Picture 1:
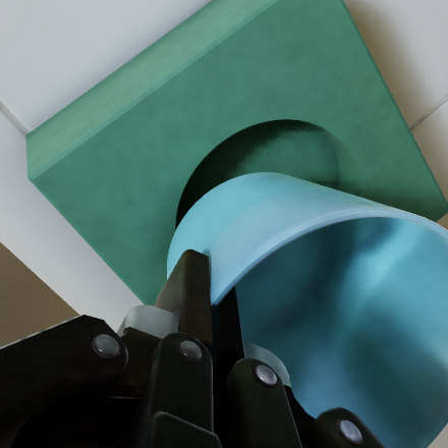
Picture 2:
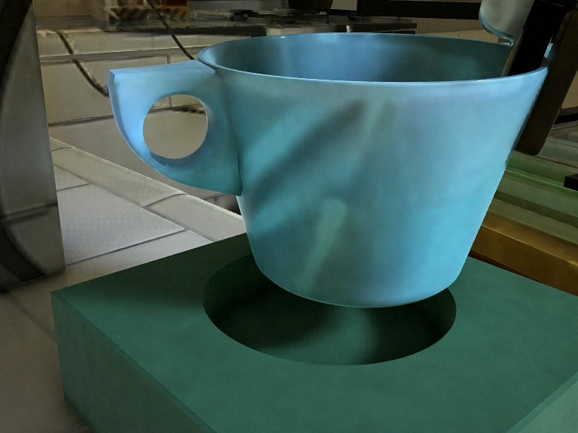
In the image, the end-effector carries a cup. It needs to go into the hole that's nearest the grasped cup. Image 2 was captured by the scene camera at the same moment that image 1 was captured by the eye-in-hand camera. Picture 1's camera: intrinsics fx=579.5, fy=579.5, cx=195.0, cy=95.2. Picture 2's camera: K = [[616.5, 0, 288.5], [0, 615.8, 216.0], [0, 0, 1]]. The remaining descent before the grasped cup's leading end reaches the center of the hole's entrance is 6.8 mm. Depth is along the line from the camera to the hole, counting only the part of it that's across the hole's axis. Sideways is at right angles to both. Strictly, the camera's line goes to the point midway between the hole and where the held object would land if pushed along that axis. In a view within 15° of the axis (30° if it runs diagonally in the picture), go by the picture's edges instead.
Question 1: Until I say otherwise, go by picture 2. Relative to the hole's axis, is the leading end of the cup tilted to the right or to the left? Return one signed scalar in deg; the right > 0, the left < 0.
0
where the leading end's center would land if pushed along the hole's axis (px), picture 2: (354, 276)
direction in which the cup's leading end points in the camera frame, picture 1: [-0.30, -0.25, 0.92]
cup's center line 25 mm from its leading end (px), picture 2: (359, 185)
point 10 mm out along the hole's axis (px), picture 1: (283, 226)

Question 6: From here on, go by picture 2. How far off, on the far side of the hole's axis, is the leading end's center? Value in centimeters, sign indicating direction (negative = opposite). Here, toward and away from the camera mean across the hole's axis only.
+1.35

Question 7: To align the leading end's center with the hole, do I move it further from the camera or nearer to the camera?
nearer
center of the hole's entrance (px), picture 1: (272, 213)
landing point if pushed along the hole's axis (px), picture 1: (244, 242)
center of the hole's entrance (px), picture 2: (328, 293)

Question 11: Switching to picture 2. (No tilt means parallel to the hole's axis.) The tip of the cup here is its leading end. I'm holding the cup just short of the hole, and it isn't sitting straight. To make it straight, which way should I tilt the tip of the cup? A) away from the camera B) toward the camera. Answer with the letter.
B

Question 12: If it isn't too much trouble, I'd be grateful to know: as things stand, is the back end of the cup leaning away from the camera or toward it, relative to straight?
Toward
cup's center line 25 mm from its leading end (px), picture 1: (279, 289)
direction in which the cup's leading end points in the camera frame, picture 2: [-0.01, 0.92, 0.39]
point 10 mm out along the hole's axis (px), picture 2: (329, 264)

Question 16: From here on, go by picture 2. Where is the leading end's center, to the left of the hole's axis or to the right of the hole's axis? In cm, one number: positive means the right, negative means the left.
+0.81
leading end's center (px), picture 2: (355, 257)
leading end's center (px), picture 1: (250, 252)
